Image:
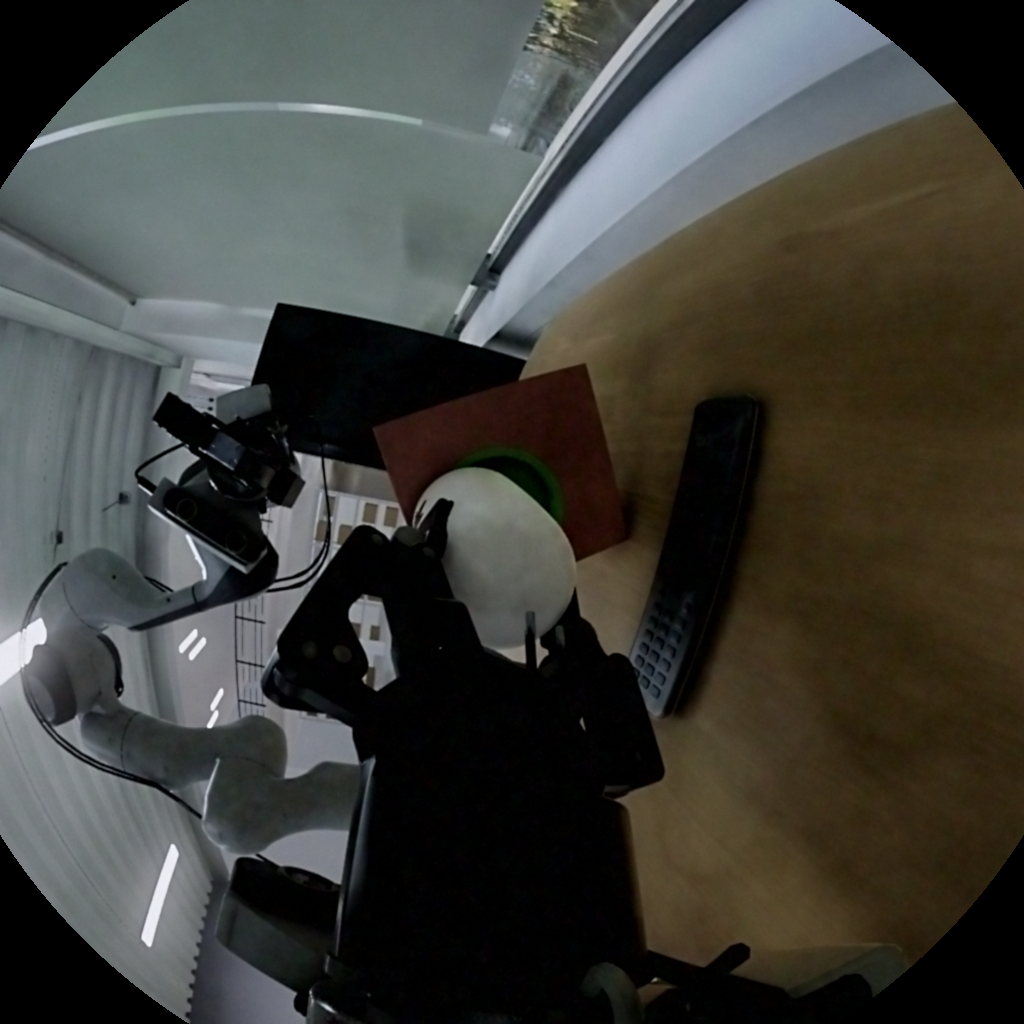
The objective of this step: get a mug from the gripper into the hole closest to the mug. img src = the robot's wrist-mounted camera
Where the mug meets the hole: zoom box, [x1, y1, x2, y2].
[320, 370, 610, 660]
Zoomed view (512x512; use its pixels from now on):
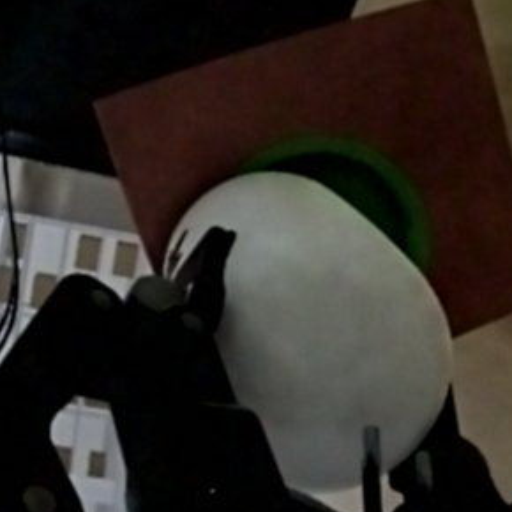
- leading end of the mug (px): [268, 273]
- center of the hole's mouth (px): [318, 256]
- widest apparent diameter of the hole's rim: 207 px
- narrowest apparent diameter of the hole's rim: 195 px
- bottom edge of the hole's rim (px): [319, 354]
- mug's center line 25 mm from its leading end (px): [279, 296]
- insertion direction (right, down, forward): [-0.27, -0.21, 0.94]
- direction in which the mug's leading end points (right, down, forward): [-0.23, -0.25, 0.94]
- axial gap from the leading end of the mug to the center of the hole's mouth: 4 mm
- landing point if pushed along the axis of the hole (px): [266, 271]
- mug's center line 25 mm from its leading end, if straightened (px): [282, 293]
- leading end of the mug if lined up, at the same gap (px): [321, 258]
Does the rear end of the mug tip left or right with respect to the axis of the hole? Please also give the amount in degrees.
2 deg left
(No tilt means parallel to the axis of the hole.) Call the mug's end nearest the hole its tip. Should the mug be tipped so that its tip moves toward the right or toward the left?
Its tip should move toward the left.
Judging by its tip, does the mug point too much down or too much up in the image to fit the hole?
up
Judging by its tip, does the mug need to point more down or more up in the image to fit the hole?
down
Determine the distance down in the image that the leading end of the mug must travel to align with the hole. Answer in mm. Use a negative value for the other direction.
-4
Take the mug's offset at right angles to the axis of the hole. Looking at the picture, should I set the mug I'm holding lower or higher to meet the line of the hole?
higher
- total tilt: 3 deg
